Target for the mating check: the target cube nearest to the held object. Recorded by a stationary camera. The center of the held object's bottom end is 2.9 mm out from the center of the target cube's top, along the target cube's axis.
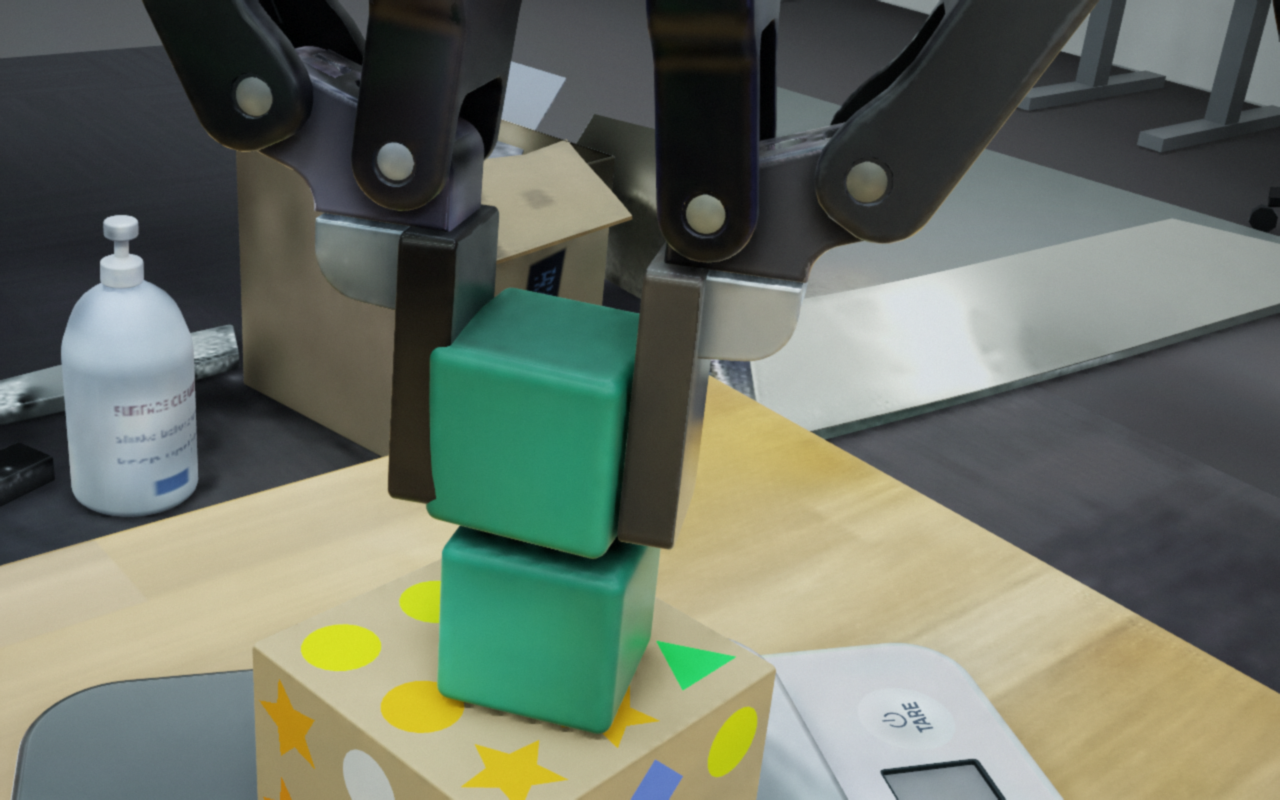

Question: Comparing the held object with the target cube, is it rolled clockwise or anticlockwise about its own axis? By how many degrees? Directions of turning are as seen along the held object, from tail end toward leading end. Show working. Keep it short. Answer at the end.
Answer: Across its leading end, its midline runs from [461, 479] to [632, 521]
Matched to the target cube, that would run from [458, 482] to [634, 518]
So it's rolled about 4° clockwise
So: 4° clockwise

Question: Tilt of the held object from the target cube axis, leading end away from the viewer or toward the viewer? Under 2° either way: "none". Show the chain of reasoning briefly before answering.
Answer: Leading end at [545, 500]
20 mm back along its center line: [554, 369]
If it were straight, that would be at [554, 370]
The difference has a component of 0.5 px away from the viewer
At about 3.19 px/mm, that's 0.5 / 3.19 = 0.2 mm
Its tail end leans asin(0.2 / 20) = 1° that way, so its leading end points toward the viewer
So: none

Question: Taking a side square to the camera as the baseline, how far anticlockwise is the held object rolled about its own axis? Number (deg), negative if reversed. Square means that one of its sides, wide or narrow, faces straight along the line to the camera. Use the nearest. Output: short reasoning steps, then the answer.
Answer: Across its leading end, its midline runs from [461, 479] to [632, 521]
Square to the camera, that would run from [453, 494] to [637, 506]
So it's rolled about 20° clockwise
So: -20

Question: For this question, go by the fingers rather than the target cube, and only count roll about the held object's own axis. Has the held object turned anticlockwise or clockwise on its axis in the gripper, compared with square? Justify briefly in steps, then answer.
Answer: Across its leading end, its midline runs from [461, 479] to [632, 521]
Square in the fingers, that would run from [457, 484] to [635, 516]
So it's rolled about 7° clockwise
So: clockwise

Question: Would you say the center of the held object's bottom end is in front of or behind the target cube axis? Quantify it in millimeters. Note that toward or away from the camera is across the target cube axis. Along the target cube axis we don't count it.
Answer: 0.2 mm behind

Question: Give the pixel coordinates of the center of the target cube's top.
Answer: [557, 519]

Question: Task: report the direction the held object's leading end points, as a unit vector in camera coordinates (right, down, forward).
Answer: [-0.09, 0.90, 0.43]

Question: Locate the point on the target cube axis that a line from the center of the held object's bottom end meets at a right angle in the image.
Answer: [559, 501]

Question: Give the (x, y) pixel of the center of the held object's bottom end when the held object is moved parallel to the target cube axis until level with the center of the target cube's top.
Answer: [544, 518]
